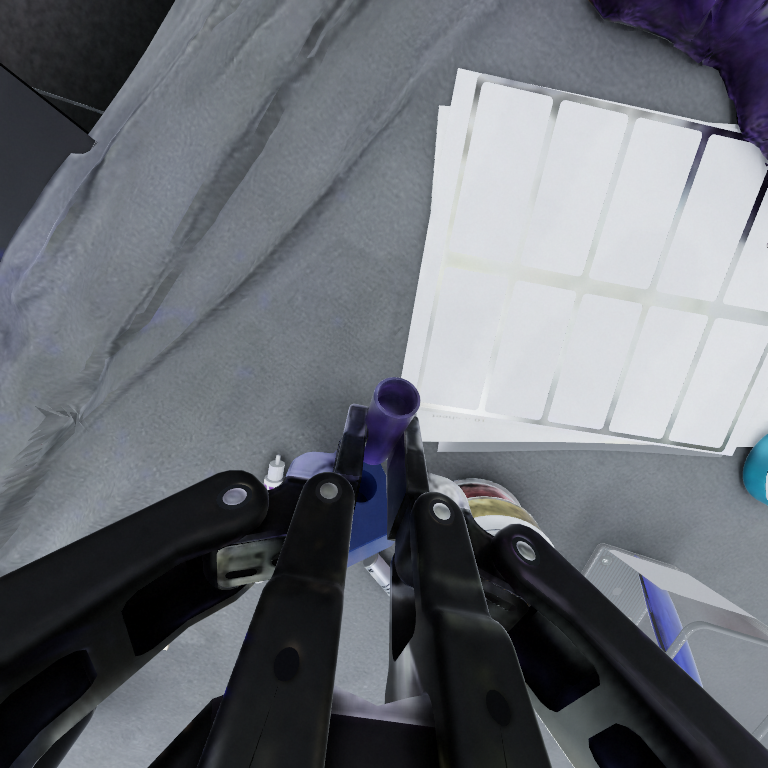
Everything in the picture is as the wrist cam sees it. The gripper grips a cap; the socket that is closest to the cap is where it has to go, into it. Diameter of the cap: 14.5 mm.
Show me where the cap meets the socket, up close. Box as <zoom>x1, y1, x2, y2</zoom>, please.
<zoom>260, 350, 500, 590</zoom>
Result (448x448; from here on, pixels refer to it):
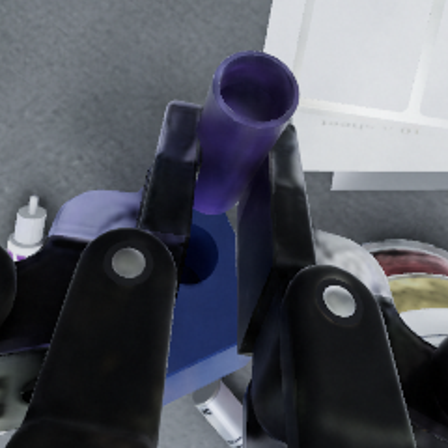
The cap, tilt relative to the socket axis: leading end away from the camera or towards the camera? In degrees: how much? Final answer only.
away, 11 deg
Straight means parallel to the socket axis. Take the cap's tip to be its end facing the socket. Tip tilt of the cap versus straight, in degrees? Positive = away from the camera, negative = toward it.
+11°
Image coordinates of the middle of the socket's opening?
(187, 252)
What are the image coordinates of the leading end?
(211, 183)
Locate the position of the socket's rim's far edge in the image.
(196, 225)
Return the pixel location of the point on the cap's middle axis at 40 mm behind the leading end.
(249, 102)
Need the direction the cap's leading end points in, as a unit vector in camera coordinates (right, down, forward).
[-0.19, 0.53, 0.83]
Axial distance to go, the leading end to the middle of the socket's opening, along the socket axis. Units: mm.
33.1 mm
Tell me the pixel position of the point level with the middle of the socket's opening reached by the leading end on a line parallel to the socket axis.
(190, 246)
